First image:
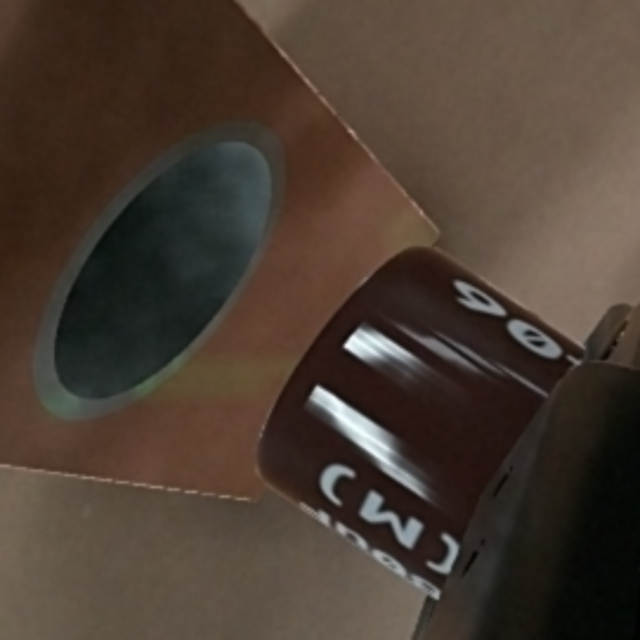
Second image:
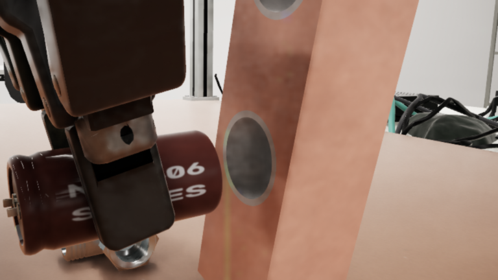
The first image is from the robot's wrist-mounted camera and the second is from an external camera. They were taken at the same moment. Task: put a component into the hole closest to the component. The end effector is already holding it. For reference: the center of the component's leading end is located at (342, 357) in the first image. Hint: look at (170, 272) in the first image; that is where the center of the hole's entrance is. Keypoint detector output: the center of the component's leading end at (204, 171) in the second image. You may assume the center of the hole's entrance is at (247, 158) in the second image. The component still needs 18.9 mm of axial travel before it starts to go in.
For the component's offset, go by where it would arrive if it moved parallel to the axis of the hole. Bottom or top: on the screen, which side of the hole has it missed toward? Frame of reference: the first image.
top
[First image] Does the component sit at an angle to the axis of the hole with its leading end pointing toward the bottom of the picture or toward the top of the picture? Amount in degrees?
1 degree up
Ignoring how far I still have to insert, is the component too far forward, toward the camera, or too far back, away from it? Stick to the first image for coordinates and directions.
It's too far back.
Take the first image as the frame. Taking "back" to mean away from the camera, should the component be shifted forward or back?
forward
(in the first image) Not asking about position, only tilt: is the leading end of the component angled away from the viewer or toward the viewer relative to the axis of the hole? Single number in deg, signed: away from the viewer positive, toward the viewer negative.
-5
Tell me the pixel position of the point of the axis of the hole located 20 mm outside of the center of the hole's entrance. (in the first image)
(333, 377)
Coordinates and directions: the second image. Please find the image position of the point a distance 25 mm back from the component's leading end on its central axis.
(133, 184)
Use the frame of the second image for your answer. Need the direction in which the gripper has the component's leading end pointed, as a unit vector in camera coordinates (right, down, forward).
[0.85, -0.14, 0.51]
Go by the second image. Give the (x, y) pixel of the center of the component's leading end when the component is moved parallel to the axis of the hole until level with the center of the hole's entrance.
(249, 165)
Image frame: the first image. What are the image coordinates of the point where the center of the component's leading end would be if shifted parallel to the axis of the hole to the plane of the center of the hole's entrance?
(191, 259)
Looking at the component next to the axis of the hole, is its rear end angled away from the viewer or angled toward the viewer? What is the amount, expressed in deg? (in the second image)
3 degrees away
